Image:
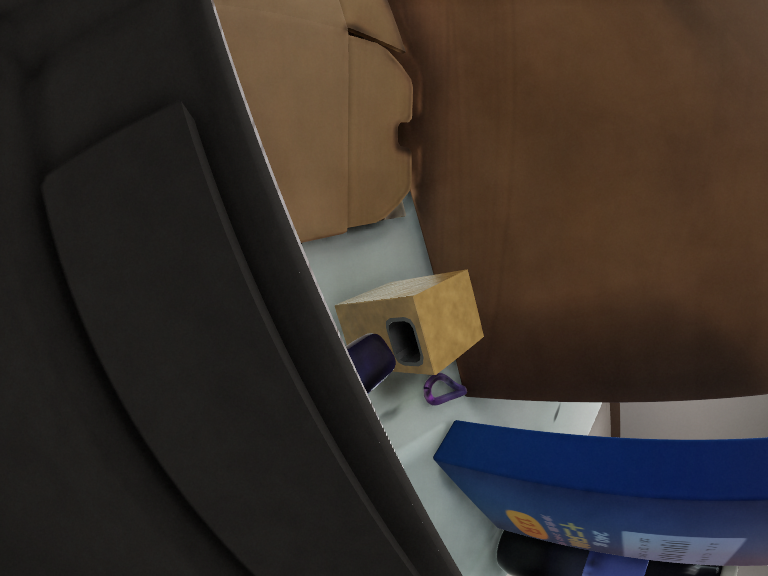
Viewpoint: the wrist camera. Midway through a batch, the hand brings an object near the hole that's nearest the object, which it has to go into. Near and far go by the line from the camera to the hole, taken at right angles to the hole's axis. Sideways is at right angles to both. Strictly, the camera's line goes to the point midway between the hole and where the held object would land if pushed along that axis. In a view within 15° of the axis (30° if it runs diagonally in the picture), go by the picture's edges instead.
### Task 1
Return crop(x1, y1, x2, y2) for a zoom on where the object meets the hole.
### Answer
crop(320, 230, 470, 380)
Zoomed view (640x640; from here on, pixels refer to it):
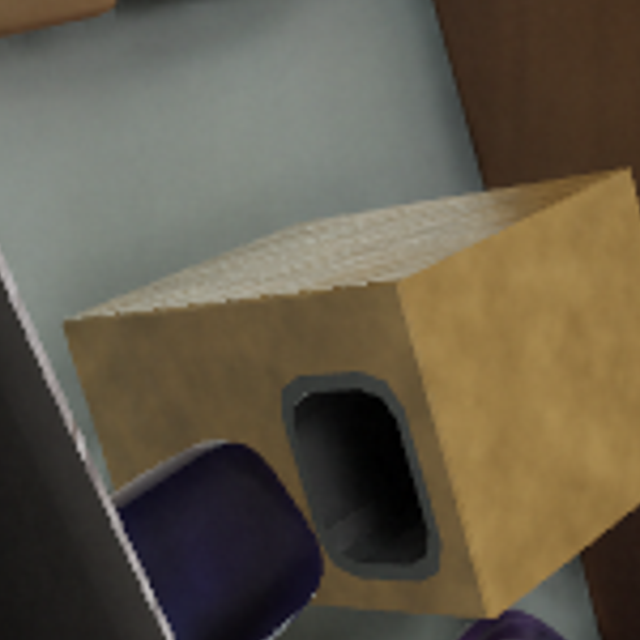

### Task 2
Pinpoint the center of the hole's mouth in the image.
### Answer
[359, 478]

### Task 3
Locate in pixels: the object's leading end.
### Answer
[259, 510]

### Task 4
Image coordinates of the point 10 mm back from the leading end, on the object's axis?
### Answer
[188, 569]

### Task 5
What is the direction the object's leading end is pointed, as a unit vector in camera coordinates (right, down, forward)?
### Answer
[0.57, -0.36, 0.74]

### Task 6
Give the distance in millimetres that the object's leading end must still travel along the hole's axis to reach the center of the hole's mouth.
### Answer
22 mm

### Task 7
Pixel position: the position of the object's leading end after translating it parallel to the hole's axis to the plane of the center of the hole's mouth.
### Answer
[416, 418]

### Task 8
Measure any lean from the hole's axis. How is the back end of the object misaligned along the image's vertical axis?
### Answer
Tilted down

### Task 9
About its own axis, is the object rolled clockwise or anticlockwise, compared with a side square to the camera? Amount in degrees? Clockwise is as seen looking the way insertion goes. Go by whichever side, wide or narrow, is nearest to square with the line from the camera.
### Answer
clockwise, 9°

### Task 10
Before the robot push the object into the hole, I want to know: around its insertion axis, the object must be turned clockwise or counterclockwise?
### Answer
Clockwise

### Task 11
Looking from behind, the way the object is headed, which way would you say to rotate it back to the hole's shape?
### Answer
Clockwise.

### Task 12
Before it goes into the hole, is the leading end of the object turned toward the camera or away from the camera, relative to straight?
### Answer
away

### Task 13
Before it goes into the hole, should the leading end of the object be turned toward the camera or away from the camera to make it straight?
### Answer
toward

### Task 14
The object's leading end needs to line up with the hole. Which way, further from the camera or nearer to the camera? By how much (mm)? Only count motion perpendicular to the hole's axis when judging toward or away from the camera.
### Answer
further, 11 mm

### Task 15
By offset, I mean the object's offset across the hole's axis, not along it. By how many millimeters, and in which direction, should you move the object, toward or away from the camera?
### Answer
11 mm away from the camera
